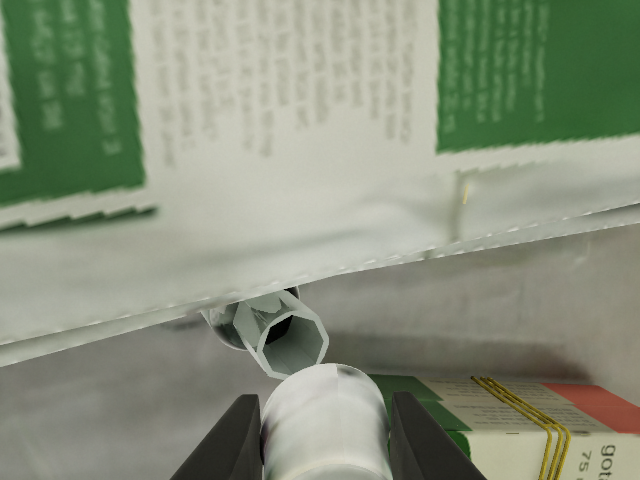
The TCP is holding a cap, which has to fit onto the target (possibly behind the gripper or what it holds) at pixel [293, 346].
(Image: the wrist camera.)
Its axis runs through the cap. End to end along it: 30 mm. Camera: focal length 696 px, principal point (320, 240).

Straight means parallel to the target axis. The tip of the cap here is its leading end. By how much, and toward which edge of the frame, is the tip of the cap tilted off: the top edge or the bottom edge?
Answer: 2° toward the top edge

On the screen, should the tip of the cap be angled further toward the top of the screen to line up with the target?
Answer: No

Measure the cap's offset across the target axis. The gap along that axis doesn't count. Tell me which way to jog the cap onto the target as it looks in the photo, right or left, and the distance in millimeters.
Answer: Right, 6 millimeters

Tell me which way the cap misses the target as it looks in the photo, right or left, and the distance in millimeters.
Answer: Left, 6 millimeters

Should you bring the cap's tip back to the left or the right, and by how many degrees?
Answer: The left, 17°

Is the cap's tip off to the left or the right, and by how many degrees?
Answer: The right, 17°

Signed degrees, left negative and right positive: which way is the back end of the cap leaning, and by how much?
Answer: -17°
